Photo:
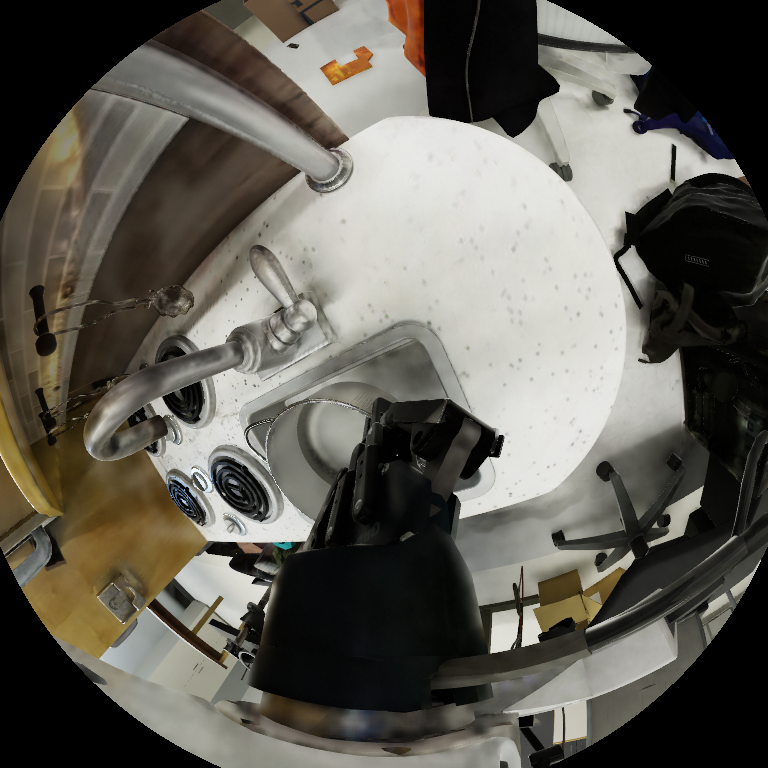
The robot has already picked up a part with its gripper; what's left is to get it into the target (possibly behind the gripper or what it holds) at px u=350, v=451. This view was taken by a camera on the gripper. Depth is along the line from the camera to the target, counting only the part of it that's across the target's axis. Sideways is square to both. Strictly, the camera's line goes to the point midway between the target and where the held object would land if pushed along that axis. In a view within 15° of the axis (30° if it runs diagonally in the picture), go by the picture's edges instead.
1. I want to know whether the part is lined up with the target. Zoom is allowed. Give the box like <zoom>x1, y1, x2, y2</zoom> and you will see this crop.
<zoom>150, 140, 610, 600</zoom>
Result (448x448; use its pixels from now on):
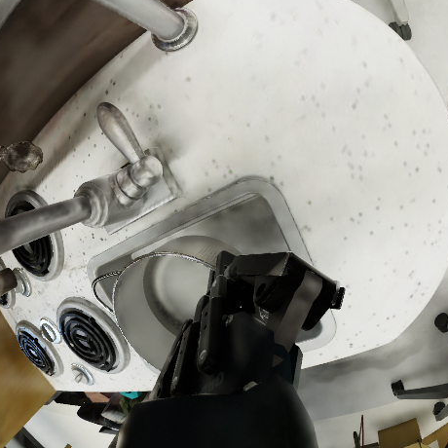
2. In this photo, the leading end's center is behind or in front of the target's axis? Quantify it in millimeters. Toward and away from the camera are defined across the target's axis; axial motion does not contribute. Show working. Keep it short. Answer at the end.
Leading end at x=205, y=290, target at x=194, y=303
Gap along the axis ≈ 8.9 mm
Pushed straight in, it lands at x=208, y=286
Its miss has a component of 21.7 px toward the viewer
Scale that way ≈ 0.78 px/mm
Offset = 21.7 / 0.78 = 27.8 mm
Final answer: In front, 27.8 mm
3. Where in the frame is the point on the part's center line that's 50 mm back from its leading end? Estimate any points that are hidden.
x=185, y=320
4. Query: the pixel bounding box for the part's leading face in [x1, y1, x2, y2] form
[156, 239, 258, 333]
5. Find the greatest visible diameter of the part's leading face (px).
108 px
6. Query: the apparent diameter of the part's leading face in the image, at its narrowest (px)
88 px
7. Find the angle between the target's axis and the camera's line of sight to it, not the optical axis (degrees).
39°
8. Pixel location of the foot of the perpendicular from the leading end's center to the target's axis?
x=191, y=308
